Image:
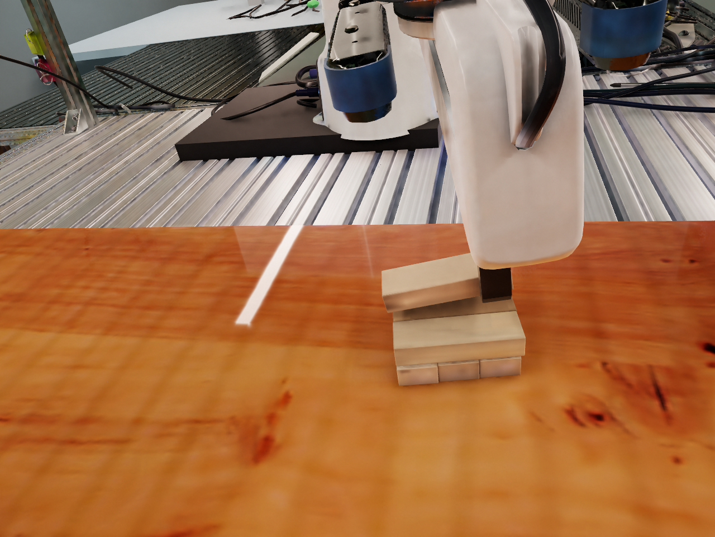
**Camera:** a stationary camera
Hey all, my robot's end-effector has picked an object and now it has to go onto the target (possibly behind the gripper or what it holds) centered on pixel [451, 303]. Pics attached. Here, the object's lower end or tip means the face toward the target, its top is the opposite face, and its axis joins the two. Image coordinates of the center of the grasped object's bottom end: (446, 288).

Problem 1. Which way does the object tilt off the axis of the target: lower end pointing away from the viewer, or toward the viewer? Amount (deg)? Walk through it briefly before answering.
If it were straight, the object would be seen about 53° from end-on
It's seen about 49° from end-on
Its top leans 53 - 49 = 4° toward the viewer, so its lower end points away from the viewer
Answer: Away, 4 degrees
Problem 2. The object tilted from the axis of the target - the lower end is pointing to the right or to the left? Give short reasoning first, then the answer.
Lower end at (446, 288)
10 mm back along its center line: (444, 276)
If it were straight, that would be at (446, 275)
The difference has a component of 2.0 px to the left
At about 1.69 px/mm, that's 2.0 / 1.69 = 1.2 mm
Its top leans asin(1.2 / 10) = 7° that way, so its lower end points to the right
Answer: Right
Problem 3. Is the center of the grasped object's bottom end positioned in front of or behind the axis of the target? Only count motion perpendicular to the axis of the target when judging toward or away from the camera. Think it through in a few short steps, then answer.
Lower end at (446, 288), target at (451, 303)
Gap along the axis ≈ 14.1 mm
Pushed straight on, it lands at (447, 306)
Its miss has a component of 3.3 px toward the viewer
Scale that way ≈ 1.01 px/mm
Offset = 3.3 / 1.01 = 3.3 mm
Answer: In front
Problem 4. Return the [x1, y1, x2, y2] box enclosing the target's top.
[391, 285, 517, 321]
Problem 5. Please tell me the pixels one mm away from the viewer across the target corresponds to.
1.0
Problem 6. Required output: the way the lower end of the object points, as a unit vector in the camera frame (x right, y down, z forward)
[0.27, 0.76, 0.59]
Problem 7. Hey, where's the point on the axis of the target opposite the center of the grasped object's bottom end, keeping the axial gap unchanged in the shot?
(450, 285)
